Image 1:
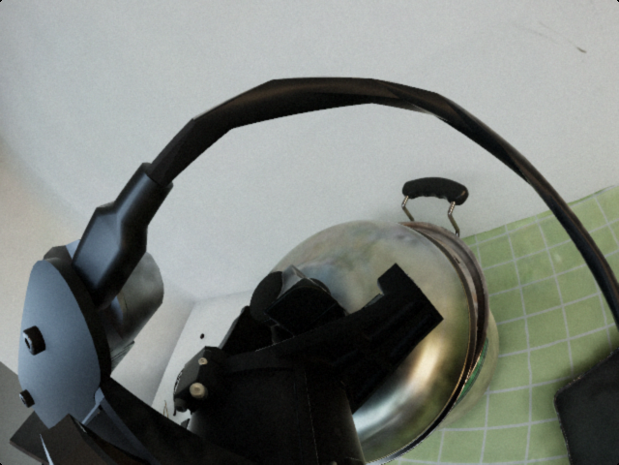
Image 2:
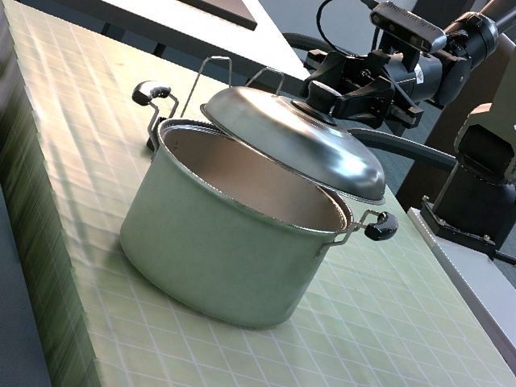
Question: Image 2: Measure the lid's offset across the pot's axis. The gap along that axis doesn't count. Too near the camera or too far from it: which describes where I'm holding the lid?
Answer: Too far from it.

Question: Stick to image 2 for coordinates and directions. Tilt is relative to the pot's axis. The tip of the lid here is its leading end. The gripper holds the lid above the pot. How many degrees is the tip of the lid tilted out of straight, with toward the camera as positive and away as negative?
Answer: +7°

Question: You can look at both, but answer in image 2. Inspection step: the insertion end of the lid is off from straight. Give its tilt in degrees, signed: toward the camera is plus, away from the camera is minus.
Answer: 7°

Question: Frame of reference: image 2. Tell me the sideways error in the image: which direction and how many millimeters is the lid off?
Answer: Right, 23.8 mm

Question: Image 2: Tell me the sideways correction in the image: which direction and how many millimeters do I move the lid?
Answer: Left, 23.8 mm
